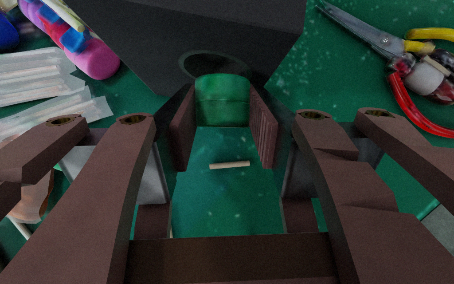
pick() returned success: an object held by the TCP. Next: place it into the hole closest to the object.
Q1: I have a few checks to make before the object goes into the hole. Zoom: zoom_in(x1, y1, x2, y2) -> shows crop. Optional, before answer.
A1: zoom_in(160, 10, 300, 150)
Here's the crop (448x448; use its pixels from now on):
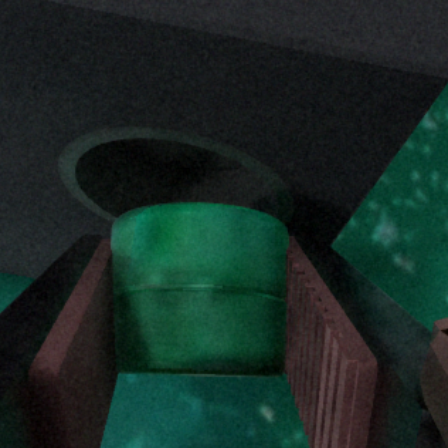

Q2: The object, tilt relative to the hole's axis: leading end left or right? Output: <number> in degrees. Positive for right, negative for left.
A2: -8

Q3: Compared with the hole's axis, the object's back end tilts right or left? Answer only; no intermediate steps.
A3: right

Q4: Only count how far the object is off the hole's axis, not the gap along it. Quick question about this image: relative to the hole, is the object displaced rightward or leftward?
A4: It's displaced rightward.

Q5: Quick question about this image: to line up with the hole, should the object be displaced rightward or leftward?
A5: It should be displaced leftward.

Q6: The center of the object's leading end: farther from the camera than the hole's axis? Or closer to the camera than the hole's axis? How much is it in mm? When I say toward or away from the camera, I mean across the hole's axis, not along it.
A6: closer, 3.0 mm

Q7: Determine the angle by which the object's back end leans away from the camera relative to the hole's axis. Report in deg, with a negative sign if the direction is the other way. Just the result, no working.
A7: 8
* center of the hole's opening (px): (177, 198)
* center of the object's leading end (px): (200, 227)
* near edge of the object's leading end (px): (209, 199)
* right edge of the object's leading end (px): (286, 231)
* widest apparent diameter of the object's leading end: 176 px
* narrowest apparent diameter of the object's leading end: 48 px
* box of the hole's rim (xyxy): [75, 138, 278, 240]
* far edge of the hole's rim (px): (173, 237)
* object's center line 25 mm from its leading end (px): (197, 367)
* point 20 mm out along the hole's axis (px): (160, 303)
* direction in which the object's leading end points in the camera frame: [0.02, -1.00, -0.07]
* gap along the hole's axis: 5.9 mm
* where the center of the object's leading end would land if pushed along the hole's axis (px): (205, 195)
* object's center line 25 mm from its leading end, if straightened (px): (179, 363)
